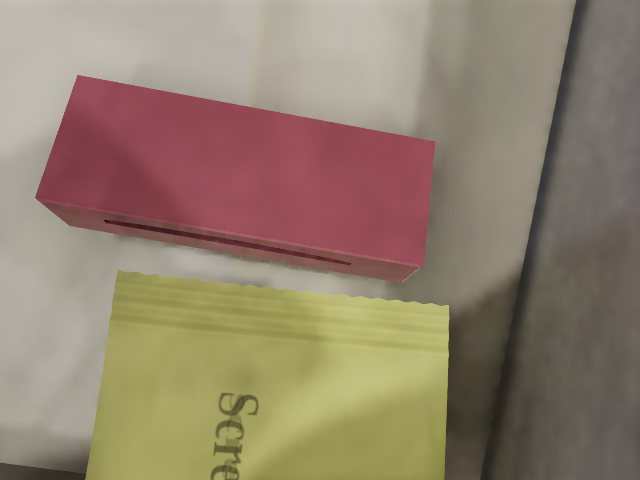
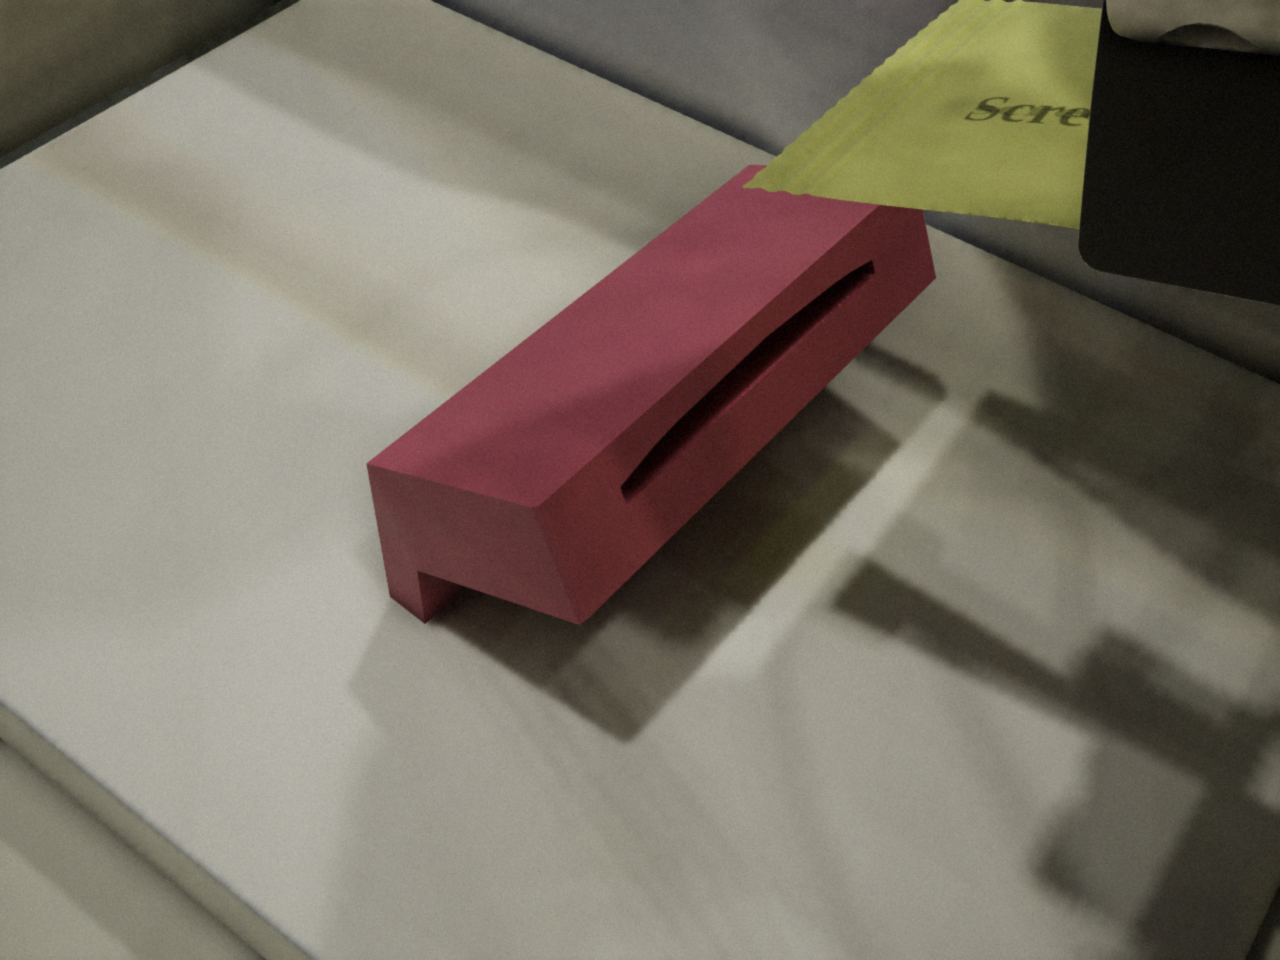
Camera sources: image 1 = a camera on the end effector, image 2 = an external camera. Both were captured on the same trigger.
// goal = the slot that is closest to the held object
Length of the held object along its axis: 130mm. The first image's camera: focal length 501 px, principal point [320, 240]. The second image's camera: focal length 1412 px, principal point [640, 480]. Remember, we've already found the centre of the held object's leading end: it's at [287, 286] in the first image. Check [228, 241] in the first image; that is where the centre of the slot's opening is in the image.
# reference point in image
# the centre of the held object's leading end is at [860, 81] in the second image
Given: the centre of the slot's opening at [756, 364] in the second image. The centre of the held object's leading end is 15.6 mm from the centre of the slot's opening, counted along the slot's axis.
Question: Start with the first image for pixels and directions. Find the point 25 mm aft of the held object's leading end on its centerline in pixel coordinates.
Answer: [270, 437]

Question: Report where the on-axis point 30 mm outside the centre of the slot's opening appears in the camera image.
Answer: [201, 365]

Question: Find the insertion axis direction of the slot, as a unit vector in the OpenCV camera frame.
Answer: [0.15, -0.94, 0.29]

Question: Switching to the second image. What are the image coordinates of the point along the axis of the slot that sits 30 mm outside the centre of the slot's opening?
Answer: [942, 391]

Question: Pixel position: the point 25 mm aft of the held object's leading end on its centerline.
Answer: [1048, 105]

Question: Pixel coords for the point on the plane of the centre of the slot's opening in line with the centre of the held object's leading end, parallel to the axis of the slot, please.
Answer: [764, 83]

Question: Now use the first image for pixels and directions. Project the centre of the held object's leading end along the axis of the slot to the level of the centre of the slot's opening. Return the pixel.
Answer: [301, 203]

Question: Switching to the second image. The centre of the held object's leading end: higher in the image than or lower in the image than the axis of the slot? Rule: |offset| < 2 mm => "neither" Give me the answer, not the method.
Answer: Higher

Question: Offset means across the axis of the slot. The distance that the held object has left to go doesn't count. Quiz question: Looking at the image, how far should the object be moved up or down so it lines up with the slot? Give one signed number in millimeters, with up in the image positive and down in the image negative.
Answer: -38.2 mm

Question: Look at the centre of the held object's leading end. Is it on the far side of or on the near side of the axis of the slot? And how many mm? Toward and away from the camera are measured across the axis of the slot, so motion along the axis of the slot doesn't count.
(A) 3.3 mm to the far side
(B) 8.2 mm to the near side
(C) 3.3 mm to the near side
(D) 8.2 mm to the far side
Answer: C

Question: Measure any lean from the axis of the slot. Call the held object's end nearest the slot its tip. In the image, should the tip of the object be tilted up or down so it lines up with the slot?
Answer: down

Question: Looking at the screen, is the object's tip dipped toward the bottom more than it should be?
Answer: No

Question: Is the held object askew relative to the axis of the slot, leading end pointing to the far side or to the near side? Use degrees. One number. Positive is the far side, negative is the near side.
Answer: -7.9

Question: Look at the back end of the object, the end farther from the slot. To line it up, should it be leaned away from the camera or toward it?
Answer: Toward it
